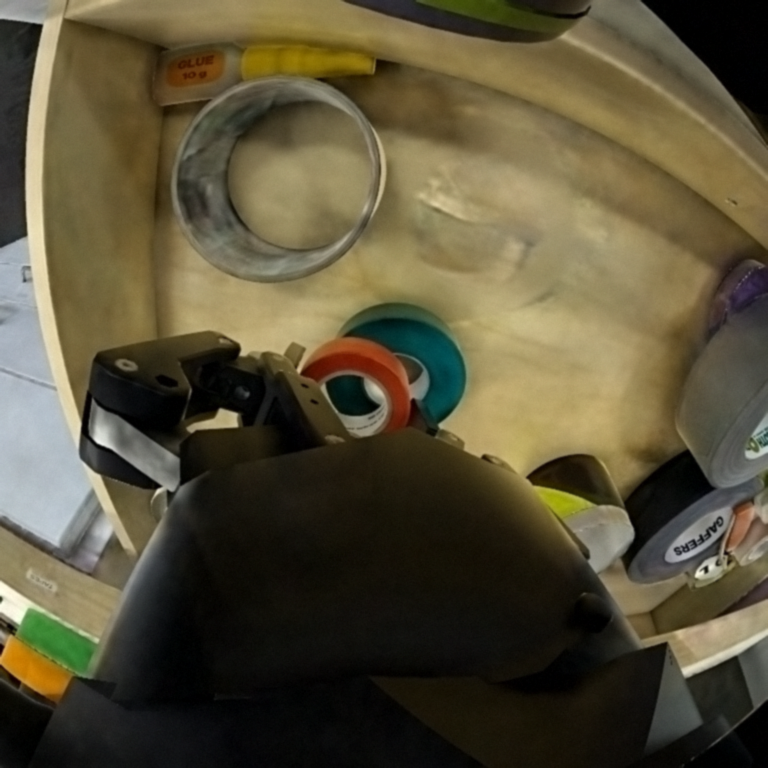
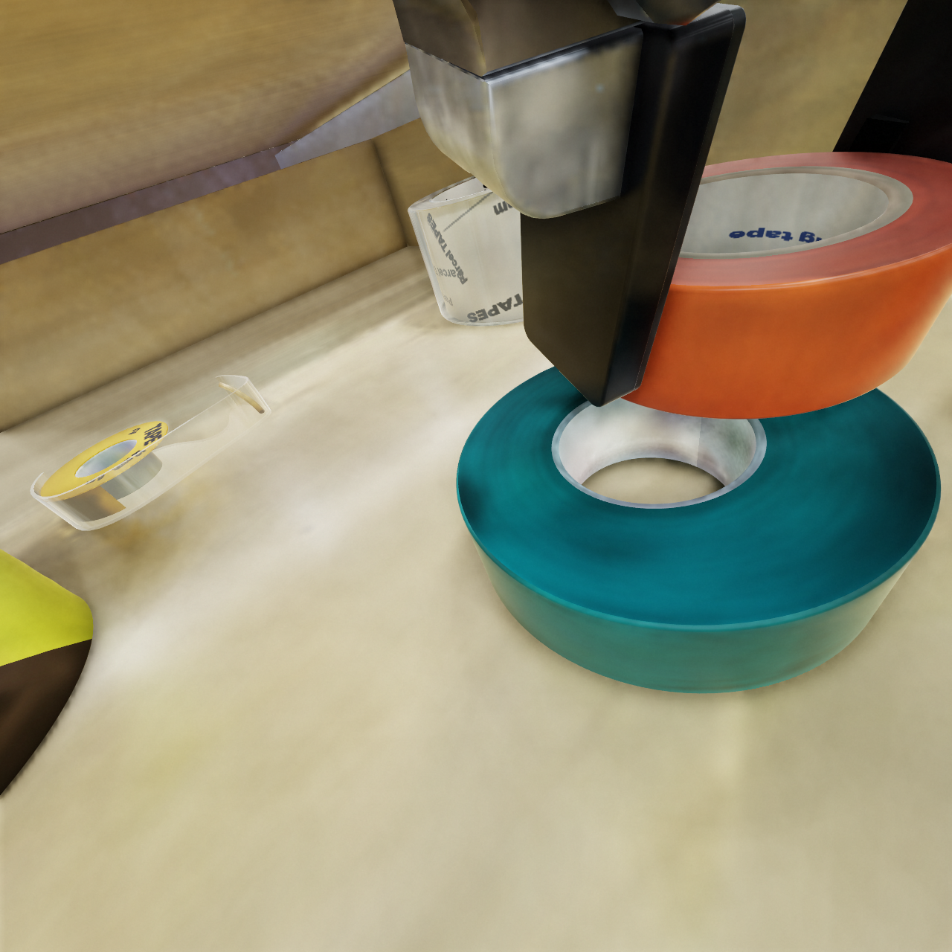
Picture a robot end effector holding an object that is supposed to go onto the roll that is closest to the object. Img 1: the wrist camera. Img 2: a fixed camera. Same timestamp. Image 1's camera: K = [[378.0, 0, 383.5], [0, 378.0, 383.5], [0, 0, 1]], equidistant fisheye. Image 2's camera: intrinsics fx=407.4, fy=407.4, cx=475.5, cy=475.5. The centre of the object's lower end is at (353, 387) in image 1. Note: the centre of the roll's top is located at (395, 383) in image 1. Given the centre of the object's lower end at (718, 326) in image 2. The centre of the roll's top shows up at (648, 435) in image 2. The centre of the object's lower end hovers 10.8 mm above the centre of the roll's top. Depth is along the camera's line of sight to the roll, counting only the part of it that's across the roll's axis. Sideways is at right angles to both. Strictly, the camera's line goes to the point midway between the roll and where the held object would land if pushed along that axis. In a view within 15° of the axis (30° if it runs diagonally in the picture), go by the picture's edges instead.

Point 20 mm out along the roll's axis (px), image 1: (395, 406)
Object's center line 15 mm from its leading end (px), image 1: (351, 403)
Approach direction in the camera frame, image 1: [0.04, -0.55, 0.84]
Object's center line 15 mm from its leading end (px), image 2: (738, 234)
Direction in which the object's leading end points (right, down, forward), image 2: [0.21, 0.68, 0.70]
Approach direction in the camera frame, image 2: [0.26, 0.73, 0.63]
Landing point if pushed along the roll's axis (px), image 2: (711, 379)
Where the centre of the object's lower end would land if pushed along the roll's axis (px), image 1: (356, 375)

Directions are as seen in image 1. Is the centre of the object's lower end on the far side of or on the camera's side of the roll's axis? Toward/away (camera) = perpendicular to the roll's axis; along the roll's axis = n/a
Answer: Camera's side

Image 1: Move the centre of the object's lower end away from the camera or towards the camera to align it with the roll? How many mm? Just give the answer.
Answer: Away, 2.2 mm

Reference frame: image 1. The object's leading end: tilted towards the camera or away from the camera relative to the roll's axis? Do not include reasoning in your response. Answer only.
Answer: Away

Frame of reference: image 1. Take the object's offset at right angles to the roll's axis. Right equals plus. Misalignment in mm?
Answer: -20.3 mm

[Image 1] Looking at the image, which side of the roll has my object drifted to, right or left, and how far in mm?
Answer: Left, 20.3 mm

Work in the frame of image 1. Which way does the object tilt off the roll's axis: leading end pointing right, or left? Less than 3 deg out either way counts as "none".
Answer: none

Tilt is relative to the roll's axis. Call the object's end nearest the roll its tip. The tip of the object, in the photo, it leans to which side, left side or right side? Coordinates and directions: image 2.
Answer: left
